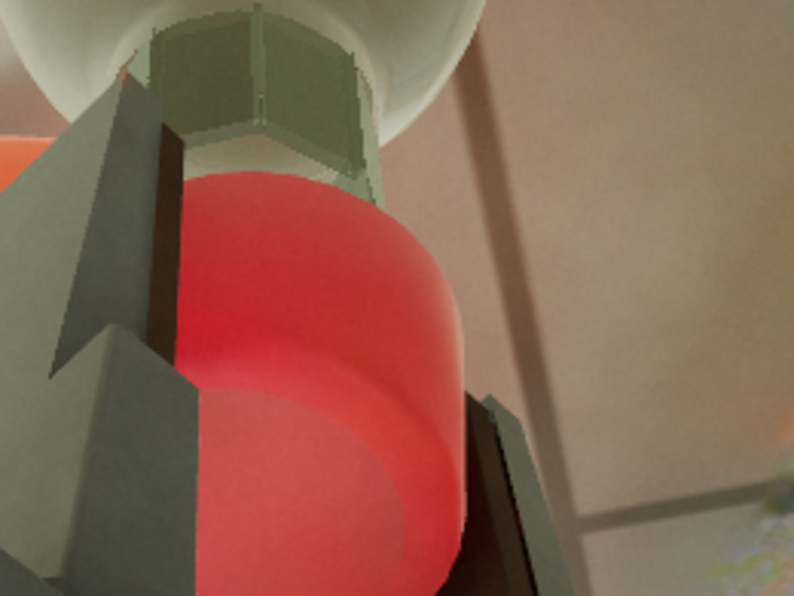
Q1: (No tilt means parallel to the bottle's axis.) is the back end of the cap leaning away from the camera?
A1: no
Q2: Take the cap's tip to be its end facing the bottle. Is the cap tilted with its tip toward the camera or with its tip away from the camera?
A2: It's tilted 3° with its tip away from the camera.
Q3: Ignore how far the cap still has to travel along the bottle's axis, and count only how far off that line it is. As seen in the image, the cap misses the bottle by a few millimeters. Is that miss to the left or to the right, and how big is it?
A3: To the right, 1.7 mm
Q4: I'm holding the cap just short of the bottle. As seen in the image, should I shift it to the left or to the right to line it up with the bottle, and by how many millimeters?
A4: To the left, 1.7 mm
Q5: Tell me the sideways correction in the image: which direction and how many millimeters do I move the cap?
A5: Left, 1.7 mm
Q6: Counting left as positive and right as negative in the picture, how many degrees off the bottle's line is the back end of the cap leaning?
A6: 5°
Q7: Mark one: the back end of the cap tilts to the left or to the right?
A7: left
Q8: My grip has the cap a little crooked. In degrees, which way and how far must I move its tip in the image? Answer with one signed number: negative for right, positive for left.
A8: 5°
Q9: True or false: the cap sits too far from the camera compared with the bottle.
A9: False
